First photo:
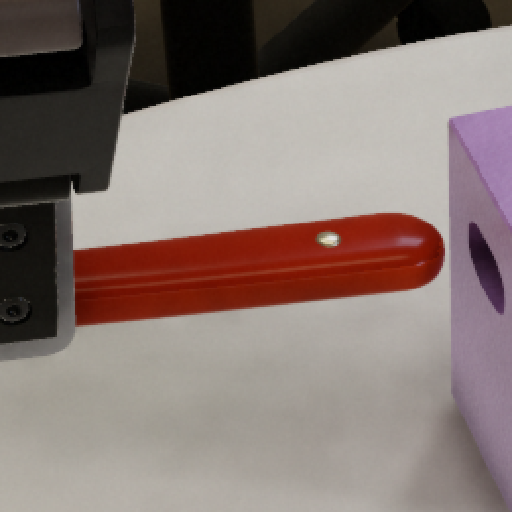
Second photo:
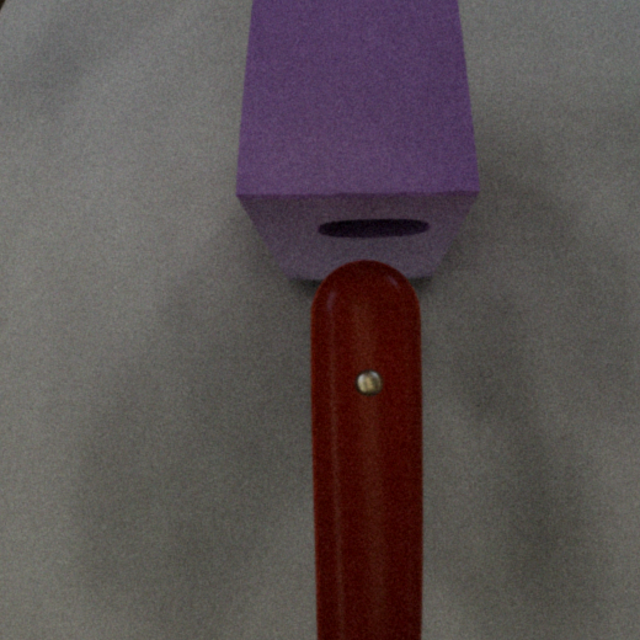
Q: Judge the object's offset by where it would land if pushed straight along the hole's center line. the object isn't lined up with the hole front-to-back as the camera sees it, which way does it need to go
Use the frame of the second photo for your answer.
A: back, away from the camera
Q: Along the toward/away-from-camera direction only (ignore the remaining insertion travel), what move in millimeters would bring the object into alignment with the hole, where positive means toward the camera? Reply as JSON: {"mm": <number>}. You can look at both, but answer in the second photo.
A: {"mm": -5.3}
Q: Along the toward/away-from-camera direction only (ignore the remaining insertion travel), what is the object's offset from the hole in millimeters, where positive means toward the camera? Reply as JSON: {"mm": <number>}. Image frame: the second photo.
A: {"mm": 5.3}
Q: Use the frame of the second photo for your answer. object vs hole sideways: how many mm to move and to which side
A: 1.6 mm, right
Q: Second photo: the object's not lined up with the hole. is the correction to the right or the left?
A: to the right
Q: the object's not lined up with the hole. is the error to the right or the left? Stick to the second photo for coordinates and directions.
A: to the left
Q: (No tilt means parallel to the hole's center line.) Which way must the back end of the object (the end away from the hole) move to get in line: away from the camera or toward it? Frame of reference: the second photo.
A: Away from the camera
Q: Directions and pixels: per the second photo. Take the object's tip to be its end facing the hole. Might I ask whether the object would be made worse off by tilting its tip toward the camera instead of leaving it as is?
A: No
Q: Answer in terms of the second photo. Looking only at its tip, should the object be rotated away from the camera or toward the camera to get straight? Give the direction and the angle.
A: Toward the camera, 4°
